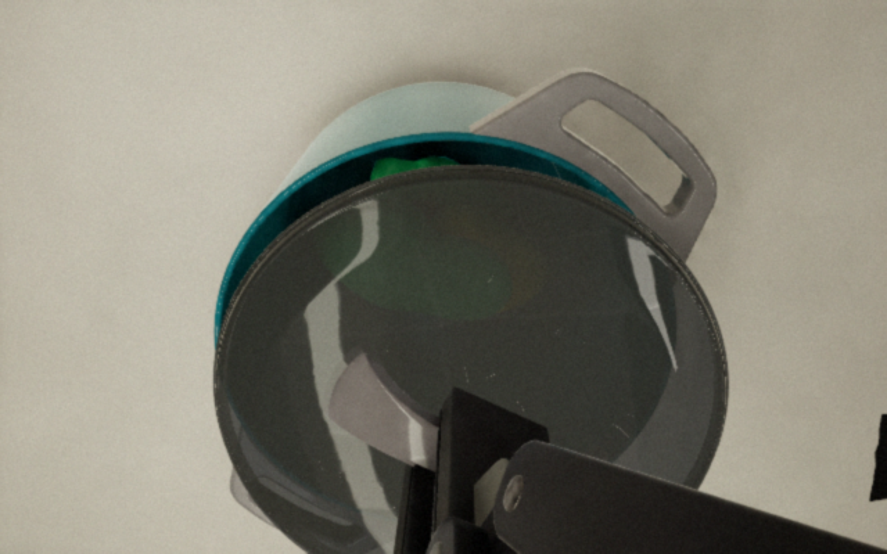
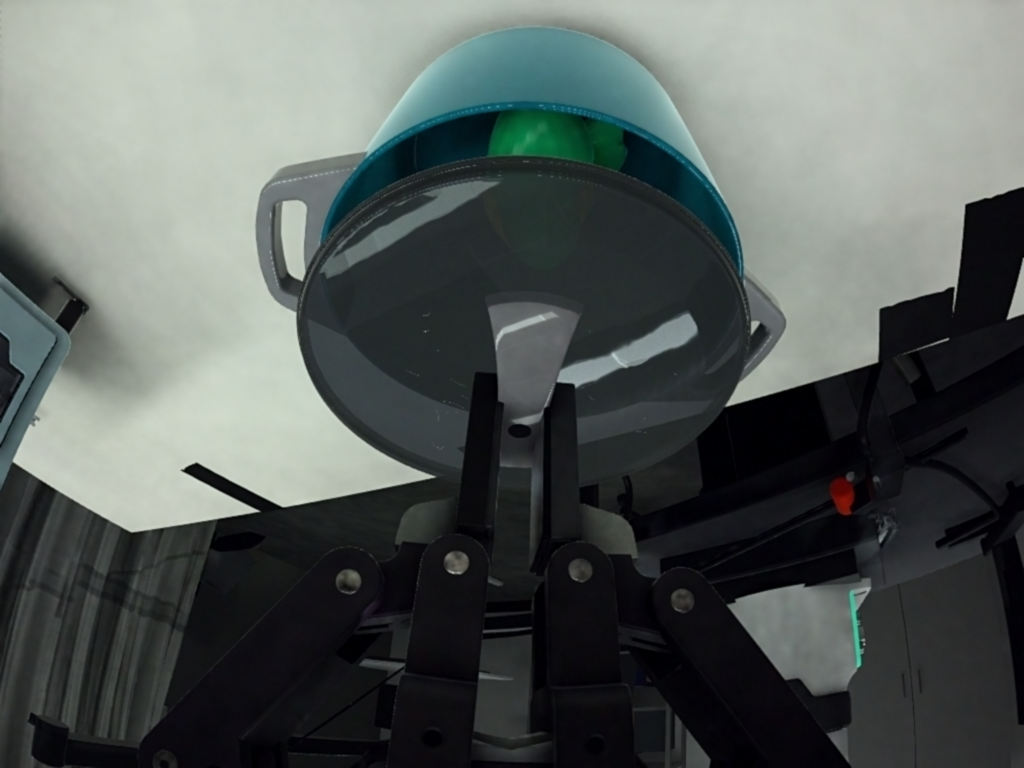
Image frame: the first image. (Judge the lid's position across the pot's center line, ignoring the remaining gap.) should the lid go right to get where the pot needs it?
no
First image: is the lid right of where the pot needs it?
yes
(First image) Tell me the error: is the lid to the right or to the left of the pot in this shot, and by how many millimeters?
To the right, 4.0 millimeters
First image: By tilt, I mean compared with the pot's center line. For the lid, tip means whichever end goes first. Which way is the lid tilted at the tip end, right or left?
Right
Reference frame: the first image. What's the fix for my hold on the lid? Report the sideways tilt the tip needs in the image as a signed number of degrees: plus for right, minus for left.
-3.2°
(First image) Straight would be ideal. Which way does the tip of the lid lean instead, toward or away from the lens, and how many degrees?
Away from the lens, 3.0°
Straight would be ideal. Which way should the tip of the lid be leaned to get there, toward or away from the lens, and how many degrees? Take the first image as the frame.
Toward the lens, 3.0°
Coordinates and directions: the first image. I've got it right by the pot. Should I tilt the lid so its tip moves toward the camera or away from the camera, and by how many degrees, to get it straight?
Tip toward the camera, 3.0°
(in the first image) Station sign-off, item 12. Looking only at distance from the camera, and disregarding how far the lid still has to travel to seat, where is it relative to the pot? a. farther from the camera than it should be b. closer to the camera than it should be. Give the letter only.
a
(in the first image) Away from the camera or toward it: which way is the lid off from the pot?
away
